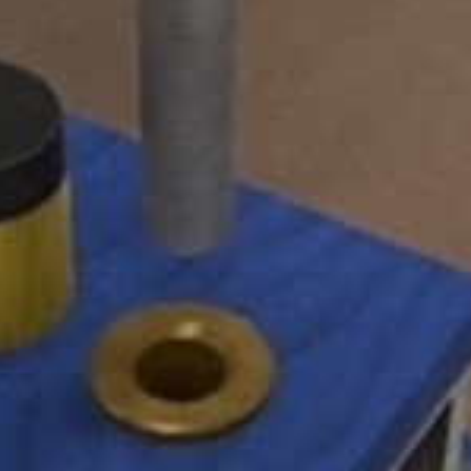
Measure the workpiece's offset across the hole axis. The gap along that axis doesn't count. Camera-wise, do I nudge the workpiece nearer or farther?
nearer
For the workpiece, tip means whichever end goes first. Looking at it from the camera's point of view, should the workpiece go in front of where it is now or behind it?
front
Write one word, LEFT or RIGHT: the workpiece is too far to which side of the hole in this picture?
RIGHT
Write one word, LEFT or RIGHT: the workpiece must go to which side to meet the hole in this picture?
LEFT
